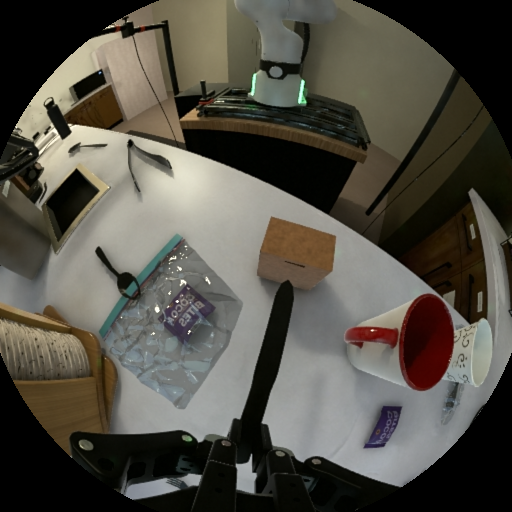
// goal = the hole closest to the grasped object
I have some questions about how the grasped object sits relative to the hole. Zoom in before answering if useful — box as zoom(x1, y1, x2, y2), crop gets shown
zoom(230, 220, 370, 360)
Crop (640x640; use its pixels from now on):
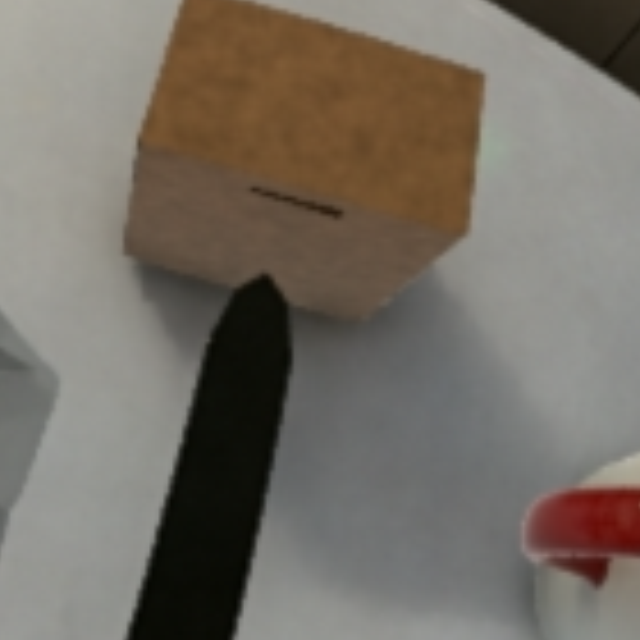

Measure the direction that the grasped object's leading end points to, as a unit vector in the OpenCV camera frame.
[0.27, -0.81, 0.53]

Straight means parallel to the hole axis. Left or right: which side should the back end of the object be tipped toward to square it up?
Left

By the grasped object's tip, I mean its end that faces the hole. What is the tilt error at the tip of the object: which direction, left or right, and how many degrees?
Left, 2°

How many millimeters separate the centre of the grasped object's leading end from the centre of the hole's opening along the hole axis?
18 mm

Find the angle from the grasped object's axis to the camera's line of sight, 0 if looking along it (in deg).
63°

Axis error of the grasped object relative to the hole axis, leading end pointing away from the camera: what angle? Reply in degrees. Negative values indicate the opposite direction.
8

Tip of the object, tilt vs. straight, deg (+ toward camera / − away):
-8°

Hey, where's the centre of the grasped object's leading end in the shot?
[266, 273]

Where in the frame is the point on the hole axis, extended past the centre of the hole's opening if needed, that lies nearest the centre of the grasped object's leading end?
[275, 287]

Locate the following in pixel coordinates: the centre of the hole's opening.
[295, 202]

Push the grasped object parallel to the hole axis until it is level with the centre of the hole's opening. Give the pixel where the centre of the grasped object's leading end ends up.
[287, 185]

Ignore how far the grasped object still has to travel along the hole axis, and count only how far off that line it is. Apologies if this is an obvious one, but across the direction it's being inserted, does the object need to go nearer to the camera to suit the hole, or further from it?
further

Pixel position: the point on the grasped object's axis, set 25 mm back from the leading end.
[238, 398]
